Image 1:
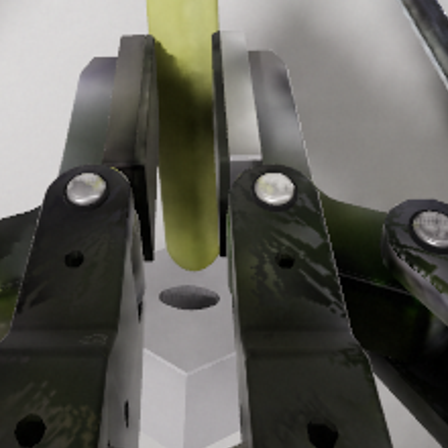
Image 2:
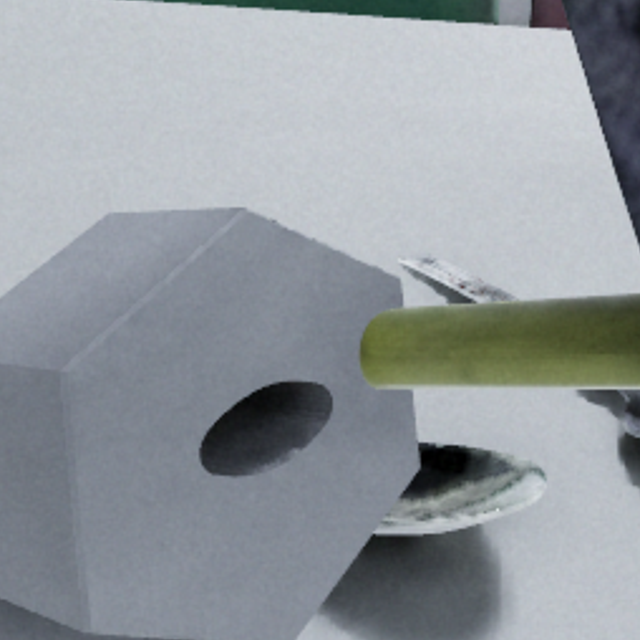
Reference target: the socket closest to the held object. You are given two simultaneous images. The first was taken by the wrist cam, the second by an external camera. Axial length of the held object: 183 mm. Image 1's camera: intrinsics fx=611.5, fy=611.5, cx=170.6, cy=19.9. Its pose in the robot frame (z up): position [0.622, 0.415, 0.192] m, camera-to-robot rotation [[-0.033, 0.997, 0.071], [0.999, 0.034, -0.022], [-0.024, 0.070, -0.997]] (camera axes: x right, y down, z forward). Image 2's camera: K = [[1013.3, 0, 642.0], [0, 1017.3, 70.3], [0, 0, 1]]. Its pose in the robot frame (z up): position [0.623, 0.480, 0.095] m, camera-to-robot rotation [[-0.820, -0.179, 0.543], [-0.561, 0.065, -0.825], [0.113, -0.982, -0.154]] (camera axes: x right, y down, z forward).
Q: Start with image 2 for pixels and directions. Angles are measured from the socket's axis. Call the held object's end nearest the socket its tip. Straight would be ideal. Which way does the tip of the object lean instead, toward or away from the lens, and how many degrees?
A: Toward the lens, 3°

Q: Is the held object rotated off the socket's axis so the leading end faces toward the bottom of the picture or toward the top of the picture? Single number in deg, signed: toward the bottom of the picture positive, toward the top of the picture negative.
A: 5

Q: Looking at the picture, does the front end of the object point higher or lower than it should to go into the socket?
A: lower

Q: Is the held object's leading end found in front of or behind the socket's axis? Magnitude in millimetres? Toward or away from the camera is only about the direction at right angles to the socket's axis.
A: In front, 4 mm

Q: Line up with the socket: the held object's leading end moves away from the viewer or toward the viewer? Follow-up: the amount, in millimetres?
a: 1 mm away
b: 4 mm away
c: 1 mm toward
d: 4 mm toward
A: b

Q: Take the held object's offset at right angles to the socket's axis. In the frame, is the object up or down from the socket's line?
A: It's up from the line in the frame.

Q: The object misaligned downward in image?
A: No
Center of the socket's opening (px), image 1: [189, 297]
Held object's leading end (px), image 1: [194, 260]
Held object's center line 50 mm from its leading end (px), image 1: [185, 69]
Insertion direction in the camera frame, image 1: [-0.02, 0.94, 0.35]
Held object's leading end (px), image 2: [389, 347]
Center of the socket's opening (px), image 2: [270, 427]
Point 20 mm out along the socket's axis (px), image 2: [405, 448]
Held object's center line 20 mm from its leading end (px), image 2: [571, 341]
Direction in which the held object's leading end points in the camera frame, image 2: [-0.85, 0.16, 0.50]
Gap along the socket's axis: 20 mm
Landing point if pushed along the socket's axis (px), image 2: [254, 336]
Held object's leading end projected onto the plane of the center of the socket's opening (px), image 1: [191, 327]

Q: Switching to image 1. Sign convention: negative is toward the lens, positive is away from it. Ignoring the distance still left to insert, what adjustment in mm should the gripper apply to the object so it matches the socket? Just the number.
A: 9

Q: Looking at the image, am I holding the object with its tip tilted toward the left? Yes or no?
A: No

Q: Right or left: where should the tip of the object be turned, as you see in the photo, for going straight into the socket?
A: left
